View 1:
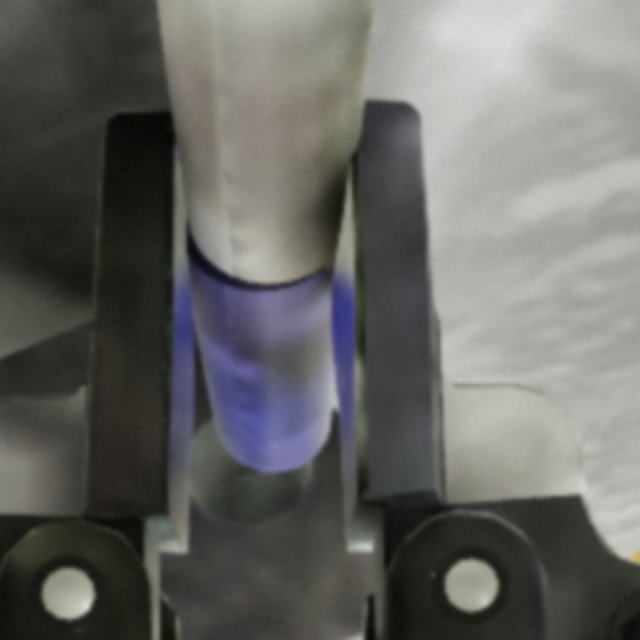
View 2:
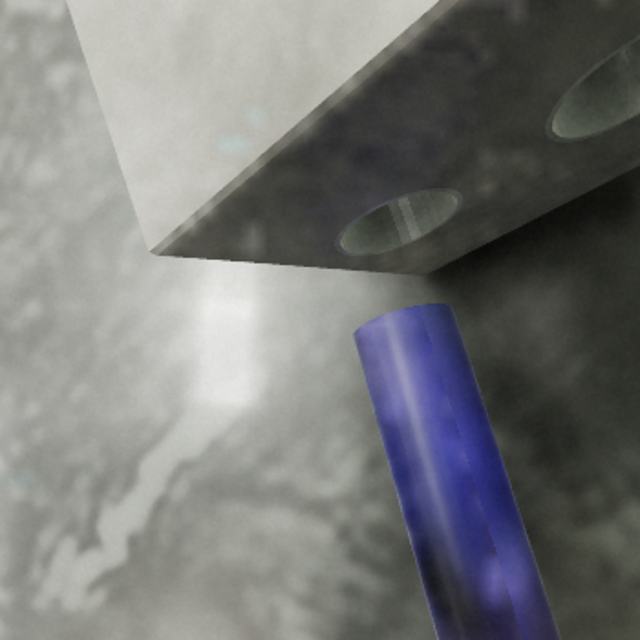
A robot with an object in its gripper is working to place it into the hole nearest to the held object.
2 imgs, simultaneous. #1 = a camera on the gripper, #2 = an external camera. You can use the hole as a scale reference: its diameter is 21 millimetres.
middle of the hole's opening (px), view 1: x=248, y=465
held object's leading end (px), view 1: x=273, y=417
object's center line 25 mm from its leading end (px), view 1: x=265, y=356
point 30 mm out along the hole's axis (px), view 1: x=230, y=375
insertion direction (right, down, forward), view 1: [0.06, 0.64, 0.76]
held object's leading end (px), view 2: x=402, y=322
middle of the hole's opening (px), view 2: x=399, y=225
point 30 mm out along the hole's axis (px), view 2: x=460, y=391
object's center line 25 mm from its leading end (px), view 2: x=449, y=465
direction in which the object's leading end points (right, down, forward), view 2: [-0.30, -0.93, 0.21]
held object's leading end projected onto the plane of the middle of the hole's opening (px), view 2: x=372, y=237
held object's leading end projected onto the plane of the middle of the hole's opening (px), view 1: x=279, y=460
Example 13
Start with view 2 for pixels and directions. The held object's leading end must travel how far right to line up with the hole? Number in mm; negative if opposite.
5.0
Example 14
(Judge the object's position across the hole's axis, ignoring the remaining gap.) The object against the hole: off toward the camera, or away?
away
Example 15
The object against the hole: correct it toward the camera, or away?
toward the camera
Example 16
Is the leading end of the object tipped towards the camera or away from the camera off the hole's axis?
away
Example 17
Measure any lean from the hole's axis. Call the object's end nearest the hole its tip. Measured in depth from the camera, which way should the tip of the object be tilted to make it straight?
Toward the camera
